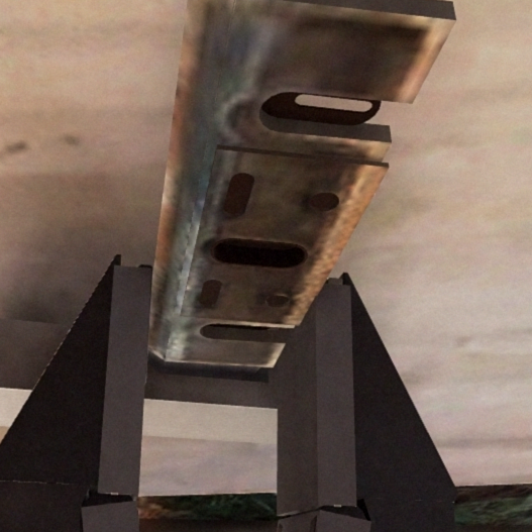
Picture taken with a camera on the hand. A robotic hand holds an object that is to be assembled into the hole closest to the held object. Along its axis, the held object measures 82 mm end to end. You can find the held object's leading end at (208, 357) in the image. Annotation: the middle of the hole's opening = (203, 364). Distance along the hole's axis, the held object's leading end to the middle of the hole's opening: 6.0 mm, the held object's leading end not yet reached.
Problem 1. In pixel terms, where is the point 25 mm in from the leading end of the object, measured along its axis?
(229, 295)
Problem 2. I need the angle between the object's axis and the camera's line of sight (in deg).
27
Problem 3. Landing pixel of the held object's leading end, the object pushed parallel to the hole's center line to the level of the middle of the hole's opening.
(201, 366)
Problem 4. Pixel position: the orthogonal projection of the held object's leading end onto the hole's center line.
(210, 356)
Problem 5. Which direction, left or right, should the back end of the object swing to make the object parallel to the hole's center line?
right
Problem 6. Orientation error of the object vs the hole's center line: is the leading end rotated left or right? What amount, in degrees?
6 deg right
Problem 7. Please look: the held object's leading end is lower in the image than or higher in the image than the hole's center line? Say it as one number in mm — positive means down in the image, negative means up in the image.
0
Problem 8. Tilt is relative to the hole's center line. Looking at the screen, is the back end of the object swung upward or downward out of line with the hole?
upward
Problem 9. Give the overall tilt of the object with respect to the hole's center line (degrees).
9
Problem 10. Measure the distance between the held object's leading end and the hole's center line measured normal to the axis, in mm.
0
